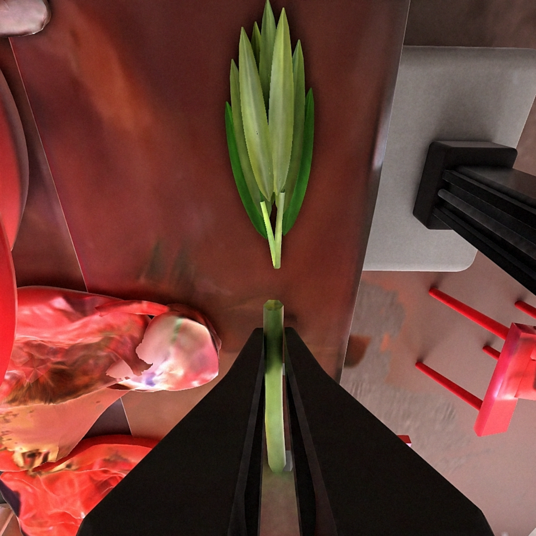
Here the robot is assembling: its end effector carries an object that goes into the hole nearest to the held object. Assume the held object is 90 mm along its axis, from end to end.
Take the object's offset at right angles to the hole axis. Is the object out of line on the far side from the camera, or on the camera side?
On the camera side, 1.6 mm.
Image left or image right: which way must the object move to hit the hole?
Image right
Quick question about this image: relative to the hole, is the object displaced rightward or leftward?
It's displaced leftward.
